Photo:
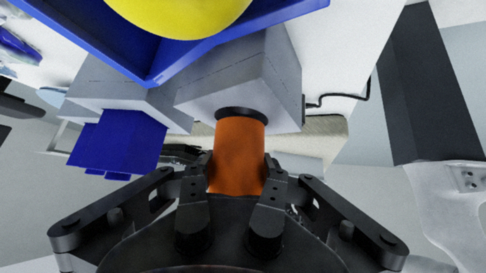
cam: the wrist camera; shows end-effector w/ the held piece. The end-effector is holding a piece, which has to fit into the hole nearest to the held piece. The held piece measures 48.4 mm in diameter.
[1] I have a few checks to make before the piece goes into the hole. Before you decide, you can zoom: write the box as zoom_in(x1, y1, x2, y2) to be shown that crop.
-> zoom_in(160, 50, 300, 190)
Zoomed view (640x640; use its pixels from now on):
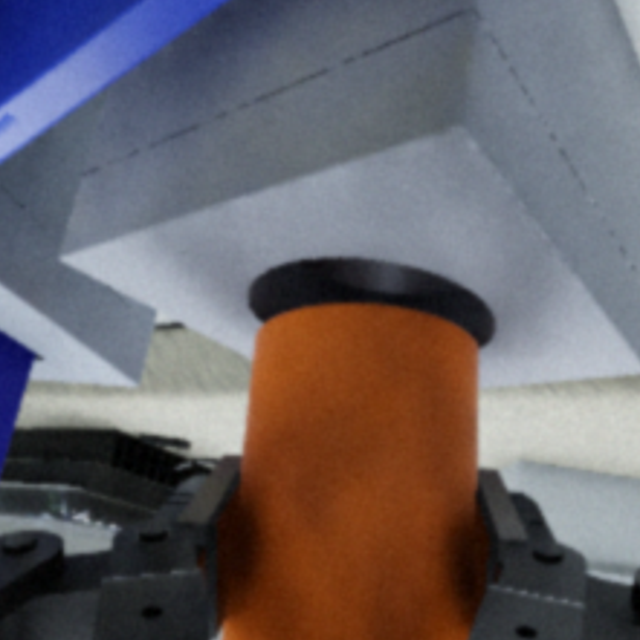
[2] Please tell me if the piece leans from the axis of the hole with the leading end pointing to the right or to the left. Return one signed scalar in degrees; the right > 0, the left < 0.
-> -4
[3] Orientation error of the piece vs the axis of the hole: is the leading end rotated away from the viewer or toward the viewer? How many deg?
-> Toward, 1 degree
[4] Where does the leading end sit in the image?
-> (367, 348)
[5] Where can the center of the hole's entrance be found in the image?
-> (370, 319)
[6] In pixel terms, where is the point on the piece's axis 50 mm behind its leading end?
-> (353, 584)
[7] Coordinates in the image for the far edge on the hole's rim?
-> (365, 362)
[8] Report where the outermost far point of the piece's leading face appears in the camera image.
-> (362, 382)
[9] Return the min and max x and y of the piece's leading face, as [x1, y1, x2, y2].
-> [255, 301, 478, 383]
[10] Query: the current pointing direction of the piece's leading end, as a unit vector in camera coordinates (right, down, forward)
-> [0.05, -0.95, 0.30]
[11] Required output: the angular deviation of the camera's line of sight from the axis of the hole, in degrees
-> 66 degrees
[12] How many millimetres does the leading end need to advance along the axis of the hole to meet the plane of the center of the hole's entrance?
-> 4.7 mm
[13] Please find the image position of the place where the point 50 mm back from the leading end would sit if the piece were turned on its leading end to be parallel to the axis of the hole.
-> (334, 582)
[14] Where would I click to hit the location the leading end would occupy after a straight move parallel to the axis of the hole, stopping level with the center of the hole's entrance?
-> (370, 328)
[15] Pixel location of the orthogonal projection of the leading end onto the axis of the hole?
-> (368, 340)
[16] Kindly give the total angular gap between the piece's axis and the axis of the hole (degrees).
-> 4 degrees
